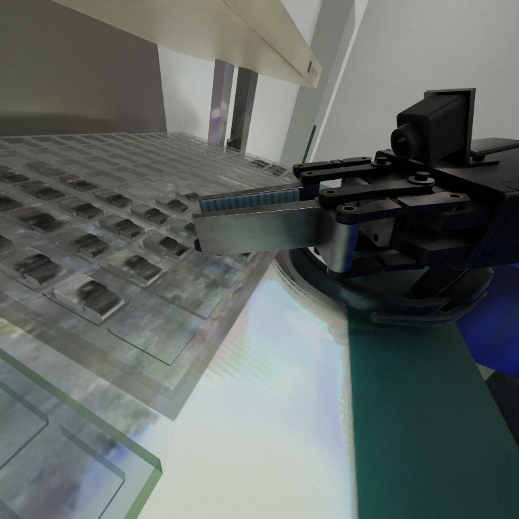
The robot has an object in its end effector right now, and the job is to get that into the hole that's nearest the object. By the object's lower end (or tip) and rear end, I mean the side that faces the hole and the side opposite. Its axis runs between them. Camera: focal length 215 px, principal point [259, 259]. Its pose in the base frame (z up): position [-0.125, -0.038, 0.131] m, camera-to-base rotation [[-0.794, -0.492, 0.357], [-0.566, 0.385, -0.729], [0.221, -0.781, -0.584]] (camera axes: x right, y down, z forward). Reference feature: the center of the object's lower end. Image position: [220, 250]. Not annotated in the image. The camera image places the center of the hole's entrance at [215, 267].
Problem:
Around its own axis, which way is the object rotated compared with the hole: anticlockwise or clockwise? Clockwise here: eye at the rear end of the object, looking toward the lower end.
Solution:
anticlockwise

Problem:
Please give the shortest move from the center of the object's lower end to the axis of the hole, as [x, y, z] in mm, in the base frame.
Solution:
[1.1, 1.4, 0.0]

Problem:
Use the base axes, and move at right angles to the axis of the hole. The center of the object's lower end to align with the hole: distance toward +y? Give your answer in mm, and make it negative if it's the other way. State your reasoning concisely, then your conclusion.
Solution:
Move to the right ≈ -1.7 mm, along [-0.77, -0.64, 0.00]
Move further from the camera ≈ -0.4 mm, along [0.64, -0.77, 0.00]
y: -1.7 × -0.64 + -0.4 × -0.77 = 1.4 mm
Final answer: 1.4

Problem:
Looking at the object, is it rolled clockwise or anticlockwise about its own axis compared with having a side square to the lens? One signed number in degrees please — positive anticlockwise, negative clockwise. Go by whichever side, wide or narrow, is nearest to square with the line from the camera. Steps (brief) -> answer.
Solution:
Across its lower end, its midline runs from [199, 245] to [242, 254]
Square to the camera, that would run from [196, 251] to [243, 248]
So it's rolled about 27° clockwise
Final answer: -27

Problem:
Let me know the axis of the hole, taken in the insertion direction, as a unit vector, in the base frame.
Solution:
[0.00, 0.00, -1.00]

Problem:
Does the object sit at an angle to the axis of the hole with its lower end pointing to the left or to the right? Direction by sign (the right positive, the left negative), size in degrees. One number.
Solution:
10

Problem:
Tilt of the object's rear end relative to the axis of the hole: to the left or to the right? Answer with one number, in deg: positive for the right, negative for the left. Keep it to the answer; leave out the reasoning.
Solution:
-10

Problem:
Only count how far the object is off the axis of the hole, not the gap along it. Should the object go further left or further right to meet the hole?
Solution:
left

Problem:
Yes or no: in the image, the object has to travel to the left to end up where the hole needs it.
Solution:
Yes

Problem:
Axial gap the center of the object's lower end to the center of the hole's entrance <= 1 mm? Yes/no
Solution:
no
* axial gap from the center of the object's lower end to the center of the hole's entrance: 13.9 mm
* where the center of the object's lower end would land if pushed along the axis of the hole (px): [218, 267]
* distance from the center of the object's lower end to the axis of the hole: 1.7 mm
